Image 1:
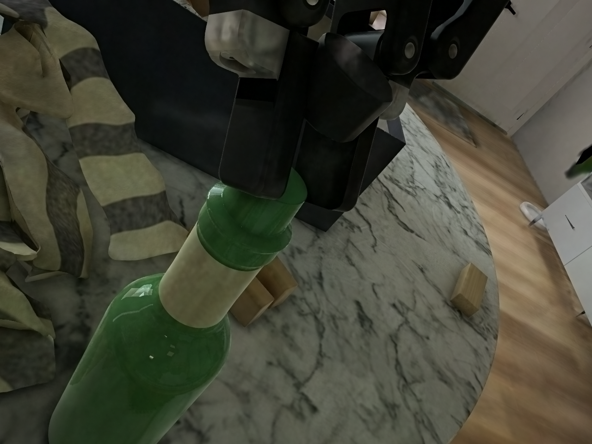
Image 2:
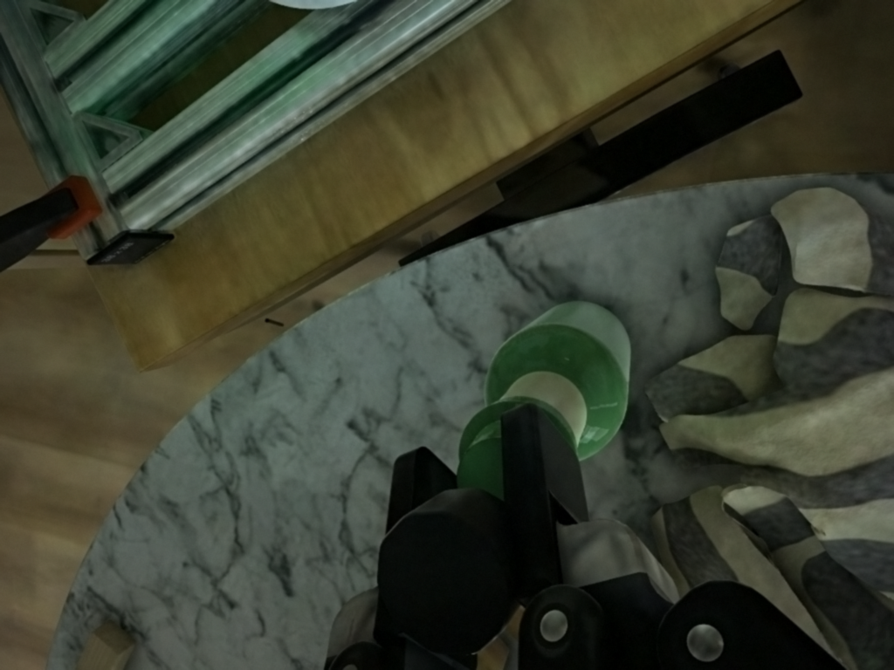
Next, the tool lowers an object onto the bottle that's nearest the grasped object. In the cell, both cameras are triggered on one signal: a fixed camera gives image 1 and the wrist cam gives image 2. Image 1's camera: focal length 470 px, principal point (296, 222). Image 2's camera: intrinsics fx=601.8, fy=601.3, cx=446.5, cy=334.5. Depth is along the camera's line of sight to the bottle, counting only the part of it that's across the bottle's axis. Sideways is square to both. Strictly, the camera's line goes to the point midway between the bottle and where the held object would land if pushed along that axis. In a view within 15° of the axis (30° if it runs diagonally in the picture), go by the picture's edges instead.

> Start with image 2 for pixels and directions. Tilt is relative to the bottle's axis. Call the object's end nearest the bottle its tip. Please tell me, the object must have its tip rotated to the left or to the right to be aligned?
To the left.
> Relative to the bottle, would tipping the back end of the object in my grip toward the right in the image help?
Yes
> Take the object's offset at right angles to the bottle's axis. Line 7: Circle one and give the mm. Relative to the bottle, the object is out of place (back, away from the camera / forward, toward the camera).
Back, away from the camera, 3 mm
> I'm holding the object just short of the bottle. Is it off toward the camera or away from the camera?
It's off away from the camera.
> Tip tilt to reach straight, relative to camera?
2° toward the camera.
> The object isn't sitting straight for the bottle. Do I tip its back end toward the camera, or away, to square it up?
Away
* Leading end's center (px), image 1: (320, 108)
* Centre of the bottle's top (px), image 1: (276, 177)
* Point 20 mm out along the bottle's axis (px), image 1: (315, 121)
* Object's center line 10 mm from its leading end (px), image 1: (347, 80)
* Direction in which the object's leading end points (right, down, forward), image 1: [-0.61, 0.54, 0.59]
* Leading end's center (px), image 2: (474, 550)
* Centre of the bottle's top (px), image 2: (502, 484)
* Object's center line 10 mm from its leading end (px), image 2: (450, 573)
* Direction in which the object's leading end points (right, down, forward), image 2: [0.41, -0.04, 0.91]
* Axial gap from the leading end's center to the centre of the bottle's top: 22 mm
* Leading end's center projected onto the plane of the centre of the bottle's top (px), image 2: (501, 499)
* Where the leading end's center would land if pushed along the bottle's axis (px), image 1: (277, 170)
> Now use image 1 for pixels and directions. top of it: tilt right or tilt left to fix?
left
